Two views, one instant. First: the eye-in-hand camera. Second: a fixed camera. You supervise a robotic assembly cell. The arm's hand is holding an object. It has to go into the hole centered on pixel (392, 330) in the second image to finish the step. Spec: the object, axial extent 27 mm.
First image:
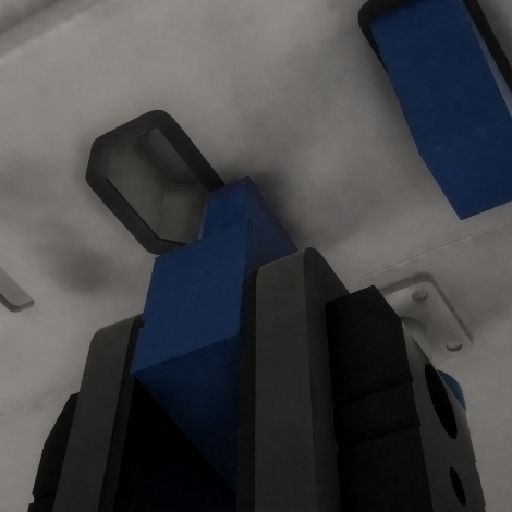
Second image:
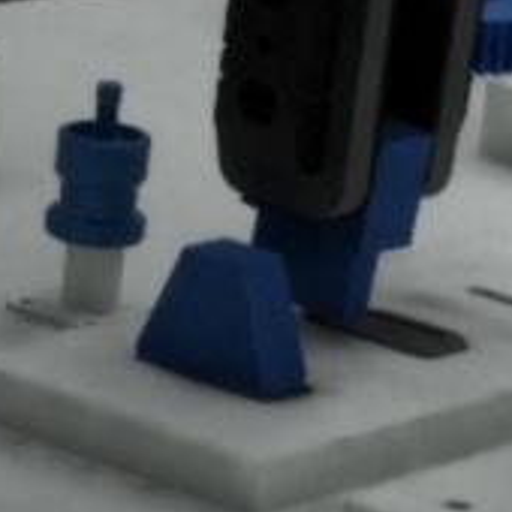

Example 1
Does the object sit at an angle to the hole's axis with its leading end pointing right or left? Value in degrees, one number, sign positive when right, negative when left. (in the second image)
-5.1
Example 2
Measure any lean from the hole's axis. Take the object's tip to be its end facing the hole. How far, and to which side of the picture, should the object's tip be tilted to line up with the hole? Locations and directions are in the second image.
5.1° to the right
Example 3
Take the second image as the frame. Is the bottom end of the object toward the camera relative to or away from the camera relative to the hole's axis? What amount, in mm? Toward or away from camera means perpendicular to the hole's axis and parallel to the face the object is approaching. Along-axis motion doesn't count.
Toward, 0.4 mm
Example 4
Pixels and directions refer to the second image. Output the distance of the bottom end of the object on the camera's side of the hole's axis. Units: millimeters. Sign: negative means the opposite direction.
0.4
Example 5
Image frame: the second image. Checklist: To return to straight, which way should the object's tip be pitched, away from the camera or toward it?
The tip should be pitched 2.7° toward the camera.
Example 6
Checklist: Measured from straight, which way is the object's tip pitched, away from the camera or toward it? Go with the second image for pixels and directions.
The tip is pitched 2.7° away from the camera.
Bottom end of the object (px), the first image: [256, 241]
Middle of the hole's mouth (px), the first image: [165, 196]
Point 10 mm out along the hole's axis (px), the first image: [159, 255]
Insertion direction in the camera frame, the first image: [0.03, -0.57, 0.82]
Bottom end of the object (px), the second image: [309, 299]
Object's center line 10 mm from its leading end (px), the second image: [323, 231]
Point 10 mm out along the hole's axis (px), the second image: [400, 261]
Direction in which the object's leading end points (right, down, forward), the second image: [-0.21, 0.93, 0.29]
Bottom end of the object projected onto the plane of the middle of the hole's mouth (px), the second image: [306, 320]
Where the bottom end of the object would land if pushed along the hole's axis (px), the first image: [256, 223]
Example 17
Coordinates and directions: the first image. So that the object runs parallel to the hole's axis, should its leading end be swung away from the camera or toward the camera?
Toward
